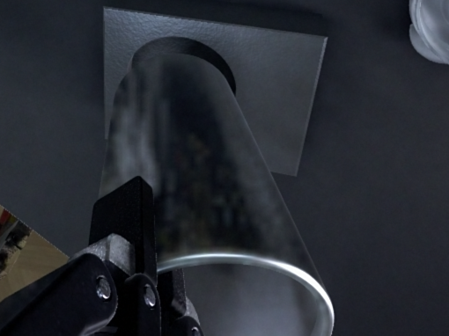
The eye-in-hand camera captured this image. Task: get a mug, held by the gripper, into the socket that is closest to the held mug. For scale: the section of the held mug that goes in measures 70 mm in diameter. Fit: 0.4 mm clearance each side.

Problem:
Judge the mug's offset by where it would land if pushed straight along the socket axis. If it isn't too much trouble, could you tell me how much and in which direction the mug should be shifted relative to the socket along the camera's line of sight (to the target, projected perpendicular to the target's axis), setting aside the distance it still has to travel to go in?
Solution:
4.8 mm away from the camera
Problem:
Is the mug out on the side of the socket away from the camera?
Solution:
No
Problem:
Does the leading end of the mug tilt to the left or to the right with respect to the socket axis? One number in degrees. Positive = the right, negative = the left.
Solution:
-16
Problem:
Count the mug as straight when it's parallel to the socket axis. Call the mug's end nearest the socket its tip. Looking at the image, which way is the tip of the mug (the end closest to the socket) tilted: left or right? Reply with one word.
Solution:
left
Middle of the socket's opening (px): [179, 85]
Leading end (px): [172, 101]
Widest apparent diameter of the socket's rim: 112 px
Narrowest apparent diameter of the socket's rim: 91 px
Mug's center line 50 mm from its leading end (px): [181, 167]
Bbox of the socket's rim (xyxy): [126, 36, 235, 130]
